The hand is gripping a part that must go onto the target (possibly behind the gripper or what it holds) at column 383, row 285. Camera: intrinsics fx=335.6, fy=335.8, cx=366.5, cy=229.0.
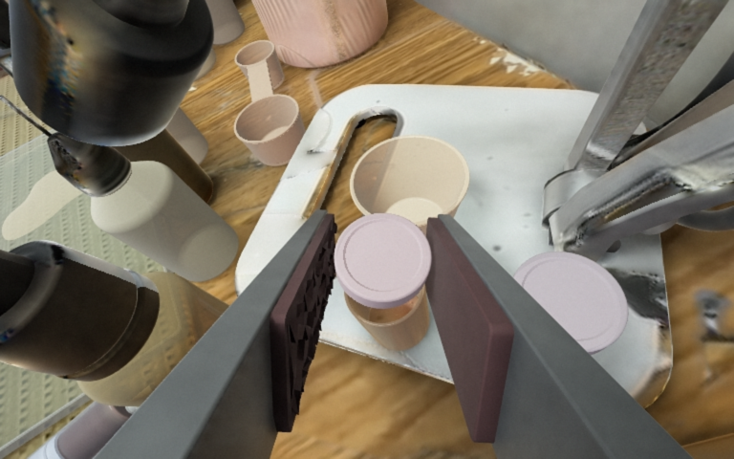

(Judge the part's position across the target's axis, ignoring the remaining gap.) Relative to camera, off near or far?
Far
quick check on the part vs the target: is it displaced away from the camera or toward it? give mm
away from the camera, 4 mm
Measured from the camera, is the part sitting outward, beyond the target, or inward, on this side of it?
Outward
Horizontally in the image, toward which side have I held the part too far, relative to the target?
The right.
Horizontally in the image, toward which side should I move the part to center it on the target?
The left.
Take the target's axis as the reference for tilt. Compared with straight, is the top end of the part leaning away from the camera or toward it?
Toward
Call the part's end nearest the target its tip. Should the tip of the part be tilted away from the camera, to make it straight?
No
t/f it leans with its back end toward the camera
true
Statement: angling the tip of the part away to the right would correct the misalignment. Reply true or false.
true
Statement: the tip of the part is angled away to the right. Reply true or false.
false
